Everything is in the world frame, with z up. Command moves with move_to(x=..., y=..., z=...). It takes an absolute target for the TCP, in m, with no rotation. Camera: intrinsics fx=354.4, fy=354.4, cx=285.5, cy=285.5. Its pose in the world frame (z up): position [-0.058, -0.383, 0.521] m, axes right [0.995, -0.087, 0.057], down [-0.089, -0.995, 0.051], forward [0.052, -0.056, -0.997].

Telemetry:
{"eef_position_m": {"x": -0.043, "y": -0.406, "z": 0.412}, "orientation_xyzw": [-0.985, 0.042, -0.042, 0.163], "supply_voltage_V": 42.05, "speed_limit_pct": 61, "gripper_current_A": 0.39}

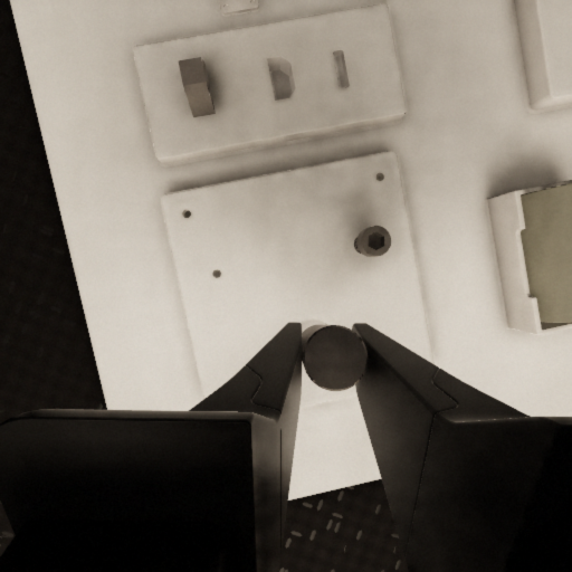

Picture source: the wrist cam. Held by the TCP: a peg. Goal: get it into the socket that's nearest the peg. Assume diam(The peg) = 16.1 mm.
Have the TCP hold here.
move_to(x=-0.043, y=-0.406, z=0.412)

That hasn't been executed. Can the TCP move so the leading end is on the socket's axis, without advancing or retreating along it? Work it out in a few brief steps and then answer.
Now at {"x": -0.043, "y": -0.406, "z": 0.412}
Move by {"x": 0.001, "y": -0.002, "z": 0.000}
x: -0.043 + 0.001 = -0.042
y: -0.406 - 0.002 = -0.408
z: 0.412 + 0.000 = 0.412
Answer: move_to(x=-0.042, y=-0.408, z=0.412)
